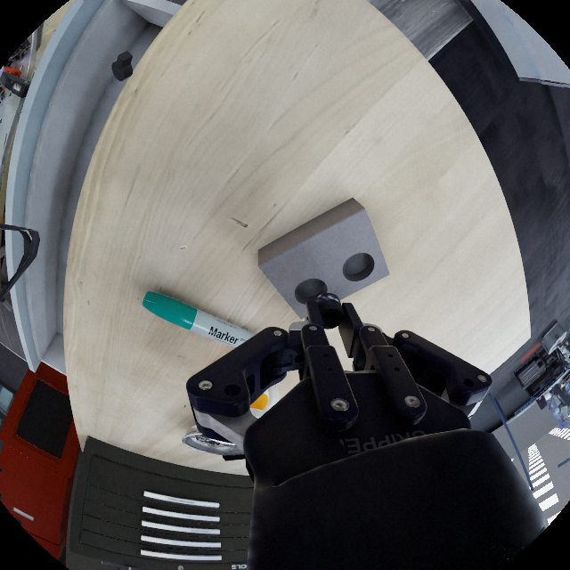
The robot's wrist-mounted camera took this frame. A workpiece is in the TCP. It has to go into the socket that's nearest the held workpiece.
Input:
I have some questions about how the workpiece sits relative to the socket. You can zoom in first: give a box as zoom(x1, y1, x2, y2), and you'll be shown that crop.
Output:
zoom(270, 250, 370, 350)
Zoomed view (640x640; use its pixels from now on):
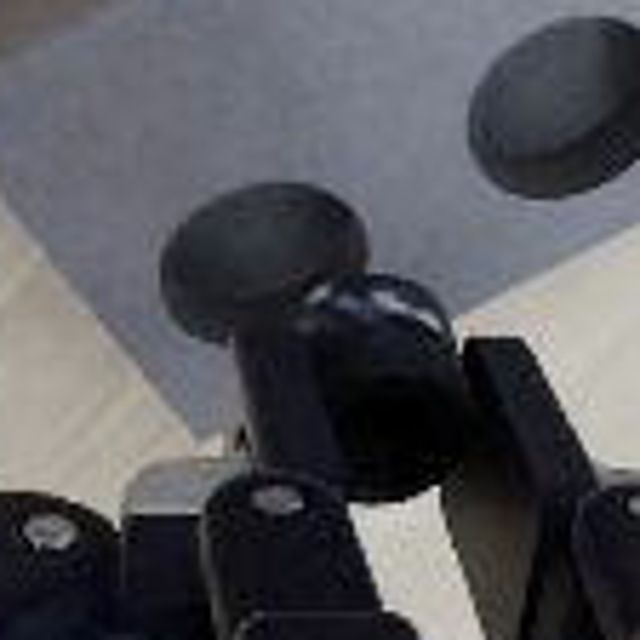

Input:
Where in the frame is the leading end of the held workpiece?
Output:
[365, 347]

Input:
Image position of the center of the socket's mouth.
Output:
[264, 269]

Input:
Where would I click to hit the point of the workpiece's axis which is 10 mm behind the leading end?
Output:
[375, 402]

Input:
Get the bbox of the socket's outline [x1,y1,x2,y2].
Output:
[158, 181, 369, 350]

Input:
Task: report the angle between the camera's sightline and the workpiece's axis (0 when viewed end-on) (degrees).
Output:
37

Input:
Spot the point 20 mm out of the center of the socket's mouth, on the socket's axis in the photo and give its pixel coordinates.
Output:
[296, 380]

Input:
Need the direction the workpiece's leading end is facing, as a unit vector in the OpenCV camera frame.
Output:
[0.03, -0.53, 0.85]

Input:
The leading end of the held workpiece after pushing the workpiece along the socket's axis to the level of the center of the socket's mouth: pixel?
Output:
[334, 258]

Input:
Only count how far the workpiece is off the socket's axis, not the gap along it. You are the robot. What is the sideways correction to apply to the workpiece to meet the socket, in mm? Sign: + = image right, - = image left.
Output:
-9 mm

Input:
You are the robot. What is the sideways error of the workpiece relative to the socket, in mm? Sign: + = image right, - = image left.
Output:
+9 mm

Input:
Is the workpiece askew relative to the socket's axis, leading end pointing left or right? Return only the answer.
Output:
Right

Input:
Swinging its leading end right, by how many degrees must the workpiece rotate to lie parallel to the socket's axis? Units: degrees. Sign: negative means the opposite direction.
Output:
-5

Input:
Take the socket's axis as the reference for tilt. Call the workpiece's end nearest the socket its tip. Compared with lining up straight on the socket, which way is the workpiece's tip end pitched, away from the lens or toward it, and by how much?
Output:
Away from the lens, 7°

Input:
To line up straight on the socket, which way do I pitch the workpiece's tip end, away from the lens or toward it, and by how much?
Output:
Toward the lens, 7°
